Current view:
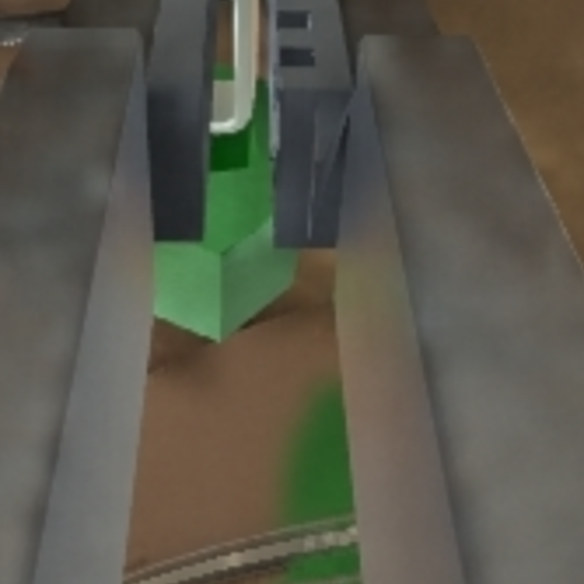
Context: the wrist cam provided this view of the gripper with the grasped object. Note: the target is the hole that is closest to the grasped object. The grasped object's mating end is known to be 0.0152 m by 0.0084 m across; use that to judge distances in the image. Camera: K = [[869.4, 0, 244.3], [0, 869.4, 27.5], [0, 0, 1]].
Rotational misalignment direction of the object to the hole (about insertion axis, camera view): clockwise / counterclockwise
clockwise
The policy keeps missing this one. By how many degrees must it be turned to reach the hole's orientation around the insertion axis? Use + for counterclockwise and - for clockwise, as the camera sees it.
15°
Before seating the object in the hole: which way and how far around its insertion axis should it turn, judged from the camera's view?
counterclockwise 15°
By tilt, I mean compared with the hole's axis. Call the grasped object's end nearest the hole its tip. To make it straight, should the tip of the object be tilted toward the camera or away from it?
The tip should be tilted 8° away from the camera.
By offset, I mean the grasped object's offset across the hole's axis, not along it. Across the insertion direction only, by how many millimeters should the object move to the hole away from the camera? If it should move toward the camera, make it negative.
+3 mm
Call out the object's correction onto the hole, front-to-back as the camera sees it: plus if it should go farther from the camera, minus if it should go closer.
+3 mm
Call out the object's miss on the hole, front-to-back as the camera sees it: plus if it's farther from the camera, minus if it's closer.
-3 mm
